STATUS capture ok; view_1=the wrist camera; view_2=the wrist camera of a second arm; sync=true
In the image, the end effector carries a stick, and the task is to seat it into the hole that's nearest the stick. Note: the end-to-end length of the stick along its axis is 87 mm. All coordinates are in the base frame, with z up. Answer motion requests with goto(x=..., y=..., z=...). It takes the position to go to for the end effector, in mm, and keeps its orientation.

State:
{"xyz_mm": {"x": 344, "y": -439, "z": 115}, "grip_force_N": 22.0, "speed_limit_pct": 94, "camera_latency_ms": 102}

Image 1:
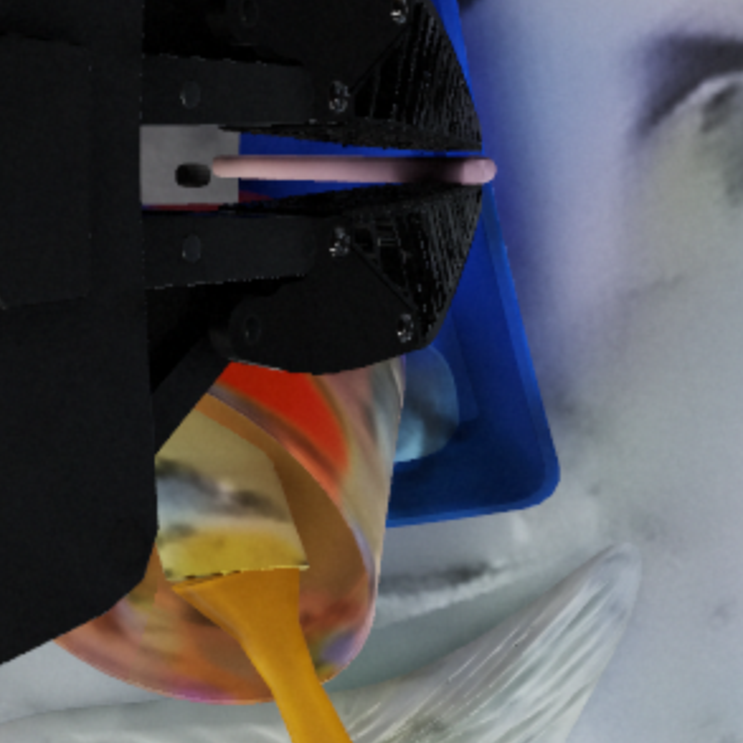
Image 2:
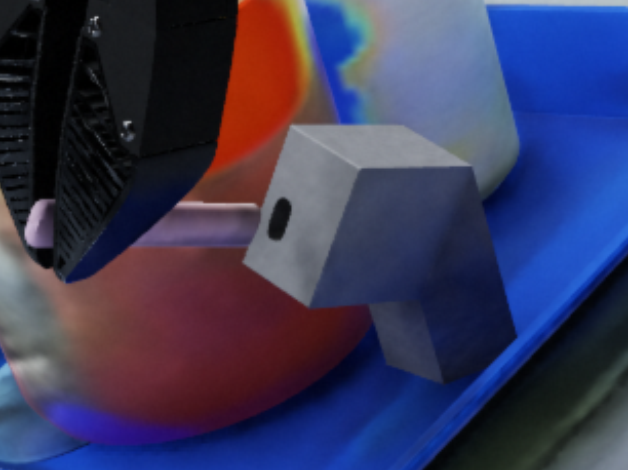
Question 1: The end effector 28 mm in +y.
goto(x=344, y=-411, z=115)
